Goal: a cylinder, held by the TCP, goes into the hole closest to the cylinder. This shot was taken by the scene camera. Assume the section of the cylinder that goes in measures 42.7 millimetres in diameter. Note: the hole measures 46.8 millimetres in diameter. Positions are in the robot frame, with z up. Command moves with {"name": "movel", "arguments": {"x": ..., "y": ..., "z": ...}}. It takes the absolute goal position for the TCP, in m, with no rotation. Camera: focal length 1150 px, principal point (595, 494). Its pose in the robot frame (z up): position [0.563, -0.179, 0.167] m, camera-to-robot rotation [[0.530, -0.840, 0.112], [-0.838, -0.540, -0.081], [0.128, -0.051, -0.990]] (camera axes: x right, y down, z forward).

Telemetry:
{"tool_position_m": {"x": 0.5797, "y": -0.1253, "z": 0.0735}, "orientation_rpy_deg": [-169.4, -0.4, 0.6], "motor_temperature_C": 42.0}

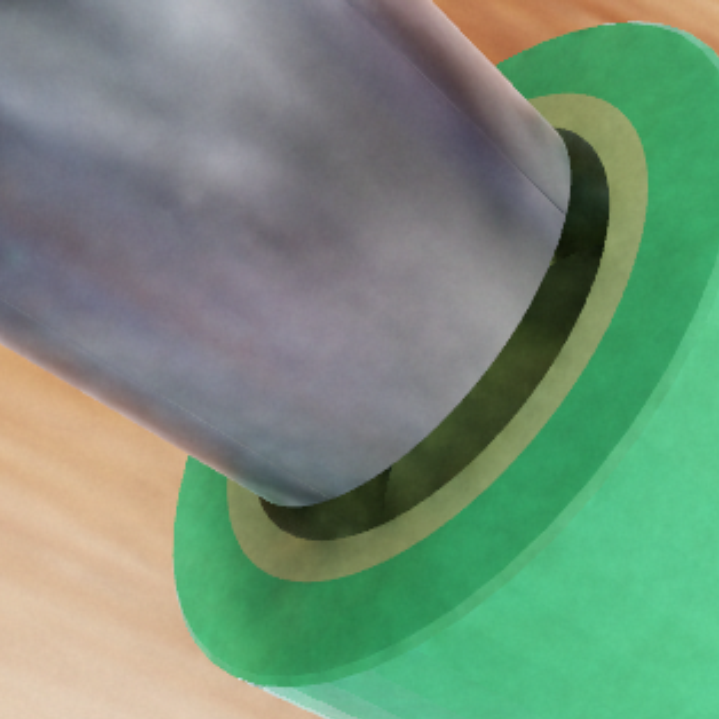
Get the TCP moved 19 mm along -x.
{"name": "movel", "arguments": {"x": 0.5607, "y": -0.1253, "z": 0.0735}}

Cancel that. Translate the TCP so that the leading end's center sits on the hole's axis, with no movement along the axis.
{"name": "movel", "arguments": {"x": 0.5800, "y": -0.1238, "z": 0.0713}}

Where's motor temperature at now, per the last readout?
42.0 C
